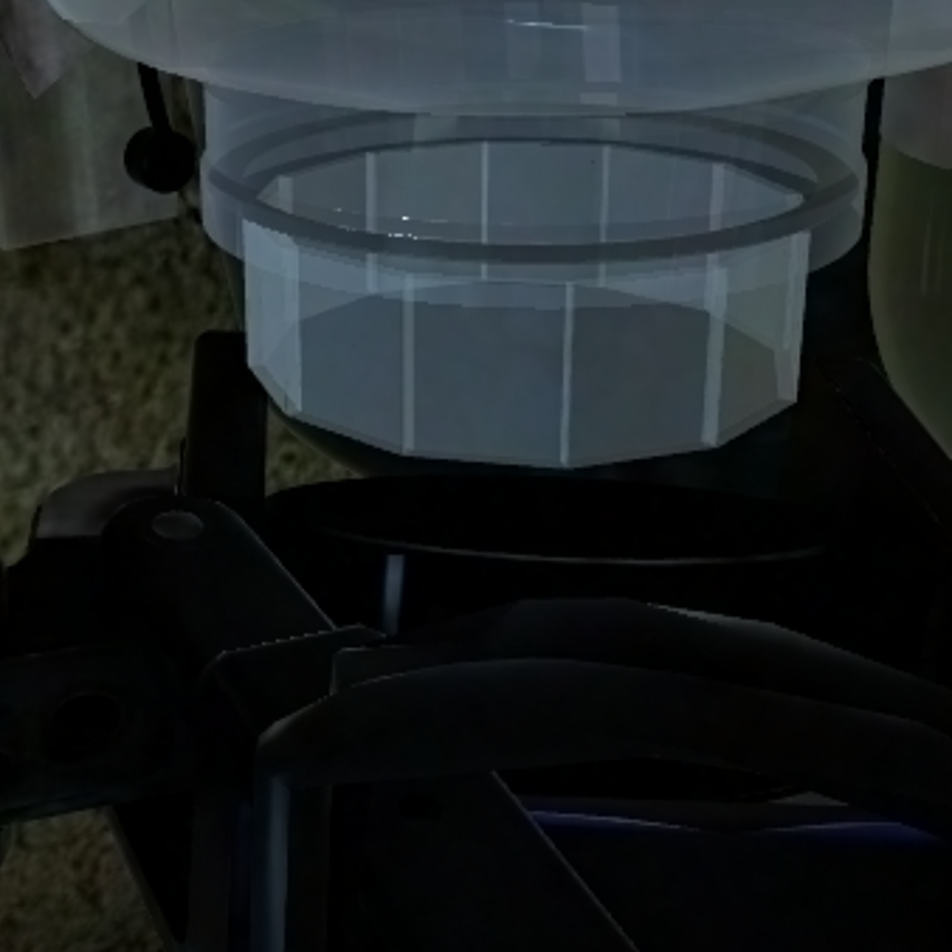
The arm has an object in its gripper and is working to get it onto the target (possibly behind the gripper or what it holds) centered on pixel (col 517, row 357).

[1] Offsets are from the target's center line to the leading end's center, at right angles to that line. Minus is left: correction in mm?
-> -3 mm

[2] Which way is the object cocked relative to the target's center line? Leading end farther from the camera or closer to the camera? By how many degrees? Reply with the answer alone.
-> Farther, 17.4°

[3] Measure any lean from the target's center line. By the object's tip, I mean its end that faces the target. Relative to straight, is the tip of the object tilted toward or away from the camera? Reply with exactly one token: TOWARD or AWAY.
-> AWAY

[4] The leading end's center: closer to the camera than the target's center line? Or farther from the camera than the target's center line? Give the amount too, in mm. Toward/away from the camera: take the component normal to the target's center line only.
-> 0 mm

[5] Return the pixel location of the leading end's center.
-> (551, 511)

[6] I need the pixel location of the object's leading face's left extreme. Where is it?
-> (260, 497)

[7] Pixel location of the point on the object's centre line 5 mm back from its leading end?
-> (550, 564)

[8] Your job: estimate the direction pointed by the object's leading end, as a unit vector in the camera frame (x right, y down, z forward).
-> [0.02, -1.00, -0.02]

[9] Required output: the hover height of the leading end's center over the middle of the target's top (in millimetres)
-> 15 mm

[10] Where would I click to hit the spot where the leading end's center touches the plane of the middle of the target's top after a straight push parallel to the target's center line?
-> (556, 360)

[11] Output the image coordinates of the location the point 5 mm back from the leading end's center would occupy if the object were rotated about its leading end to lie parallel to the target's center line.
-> (550, 559)
